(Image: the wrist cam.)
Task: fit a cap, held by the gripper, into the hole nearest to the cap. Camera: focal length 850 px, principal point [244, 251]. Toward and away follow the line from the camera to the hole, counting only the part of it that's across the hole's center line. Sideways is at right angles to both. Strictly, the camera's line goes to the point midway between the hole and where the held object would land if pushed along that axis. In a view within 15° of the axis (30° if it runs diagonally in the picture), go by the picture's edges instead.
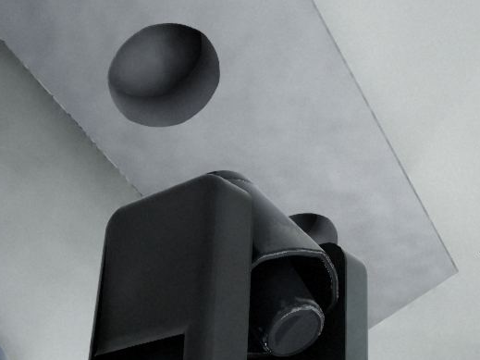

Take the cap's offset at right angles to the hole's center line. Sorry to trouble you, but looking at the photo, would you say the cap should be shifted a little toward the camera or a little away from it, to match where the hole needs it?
toward
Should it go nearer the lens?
Yes
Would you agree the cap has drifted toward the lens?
No
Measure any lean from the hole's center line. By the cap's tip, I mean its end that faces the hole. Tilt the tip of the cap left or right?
Right
